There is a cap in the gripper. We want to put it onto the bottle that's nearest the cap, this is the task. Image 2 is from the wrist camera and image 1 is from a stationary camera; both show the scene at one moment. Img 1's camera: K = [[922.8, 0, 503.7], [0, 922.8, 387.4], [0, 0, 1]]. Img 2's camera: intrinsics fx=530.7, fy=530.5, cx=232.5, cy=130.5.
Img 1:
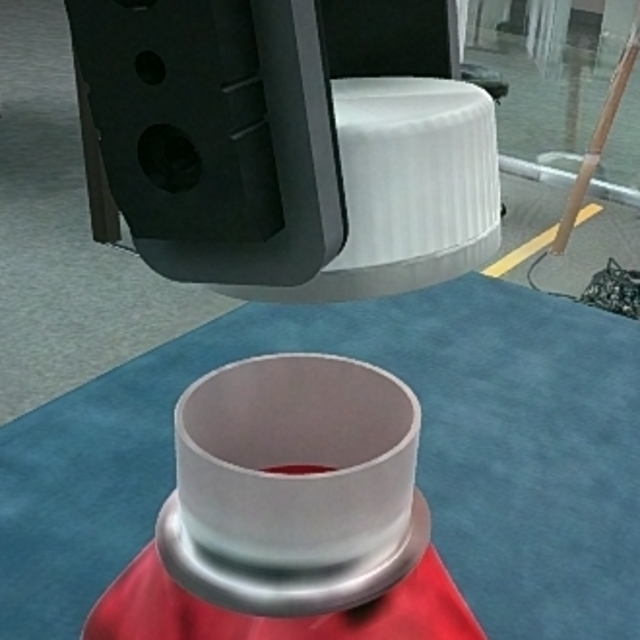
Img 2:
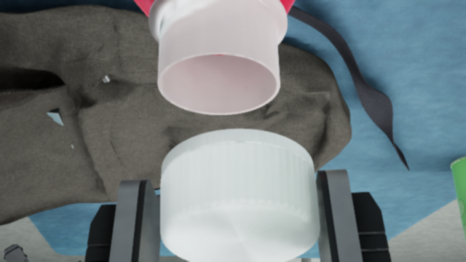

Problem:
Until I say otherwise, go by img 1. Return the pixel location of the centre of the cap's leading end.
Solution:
(349, 250)
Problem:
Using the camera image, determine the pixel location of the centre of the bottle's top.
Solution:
(301, 408)
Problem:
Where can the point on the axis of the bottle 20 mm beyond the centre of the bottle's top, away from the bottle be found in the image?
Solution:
(303, 280)
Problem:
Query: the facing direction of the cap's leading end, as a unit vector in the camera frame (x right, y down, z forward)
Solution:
[0.05, 0.89, 0.45]
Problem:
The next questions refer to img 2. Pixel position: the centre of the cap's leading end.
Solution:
(237, 172)
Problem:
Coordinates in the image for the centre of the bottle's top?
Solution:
(219, 87)
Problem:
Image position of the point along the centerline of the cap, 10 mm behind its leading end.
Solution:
(238, 205)
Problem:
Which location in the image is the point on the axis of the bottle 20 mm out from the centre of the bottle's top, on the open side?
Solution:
(219, 153)
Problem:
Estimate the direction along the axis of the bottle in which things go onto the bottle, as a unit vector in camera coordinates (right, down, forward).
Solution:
[-0.01, -0.91, 0.42]
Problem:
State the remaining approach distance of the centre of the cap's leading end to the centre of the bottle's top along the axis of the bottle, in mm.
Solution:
23.7 mm
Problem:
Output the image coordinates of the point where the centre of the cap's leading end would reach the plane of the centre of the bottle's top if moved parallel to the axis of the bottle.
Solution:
(236, 94)
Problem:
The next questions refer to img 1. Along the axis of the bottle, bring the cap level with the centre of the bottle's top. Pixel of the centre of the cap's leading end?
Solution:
(343, 399)
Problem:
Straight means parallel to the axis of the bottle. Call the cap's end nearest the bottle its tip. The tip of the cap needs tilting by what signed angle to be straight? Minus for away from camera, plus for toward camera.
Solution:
-5°
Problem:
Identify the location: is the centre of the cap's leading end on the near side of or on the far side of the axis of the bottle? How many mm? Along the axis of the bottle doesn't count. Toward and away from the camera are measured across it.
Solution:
2.5 mm to the far side
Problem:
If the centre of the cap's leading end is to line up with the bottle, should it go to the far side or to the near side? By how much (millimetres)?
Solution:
2.5 mm to the near side
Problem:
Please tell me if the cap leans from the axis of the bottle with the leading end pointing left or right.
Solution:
Right
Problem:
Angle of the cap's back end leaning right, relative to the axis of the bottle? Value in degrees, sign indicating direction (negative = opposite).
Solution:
-9
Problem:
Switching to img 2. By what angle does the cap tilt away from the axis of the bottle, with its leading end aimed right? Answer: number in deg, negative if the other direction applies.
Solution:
-1
